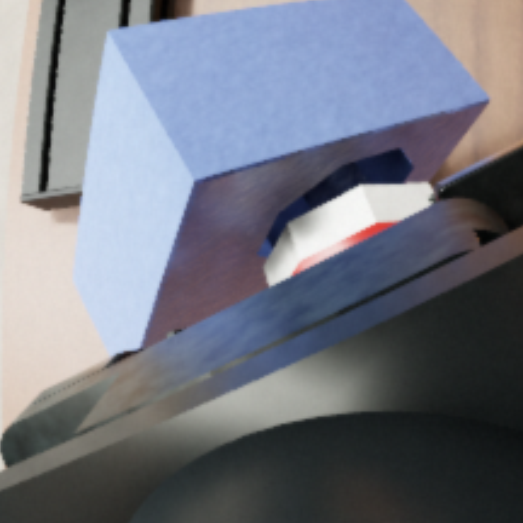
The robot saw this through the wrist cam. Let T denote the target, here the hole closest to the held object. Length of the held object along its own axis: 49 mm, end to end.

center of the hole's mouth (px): x=338, y=209
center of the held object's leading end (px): x=356, y=238
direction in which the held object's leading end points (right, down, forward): [-0.31, -0.83, 0.46]
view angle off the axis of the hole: 70 deg
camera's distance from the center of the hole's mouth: 16.8 cm
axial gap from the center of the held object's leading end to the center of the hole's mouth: 11.5 mm
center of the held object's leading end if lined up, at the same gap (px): x=364, y=247
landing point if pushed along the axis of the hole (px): x=329, y=198
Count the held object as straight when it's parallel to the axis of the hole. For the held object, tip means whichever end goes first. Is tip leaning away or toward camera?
away
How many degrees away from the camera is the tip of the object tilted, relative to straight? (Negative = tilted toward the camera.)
10°
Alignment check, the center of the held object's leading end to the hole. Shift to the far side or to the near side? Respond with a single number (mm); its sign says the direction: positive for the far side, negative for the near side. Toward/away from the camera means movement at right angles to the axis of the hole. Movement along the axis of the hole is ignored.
9.7
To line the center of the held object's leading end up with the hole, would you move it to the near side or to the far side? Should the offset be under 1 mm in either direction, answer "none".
far side
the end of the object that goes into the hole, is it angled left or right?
right
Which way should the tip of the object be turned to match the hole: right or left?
Left
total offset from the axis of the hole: 9.7 mm
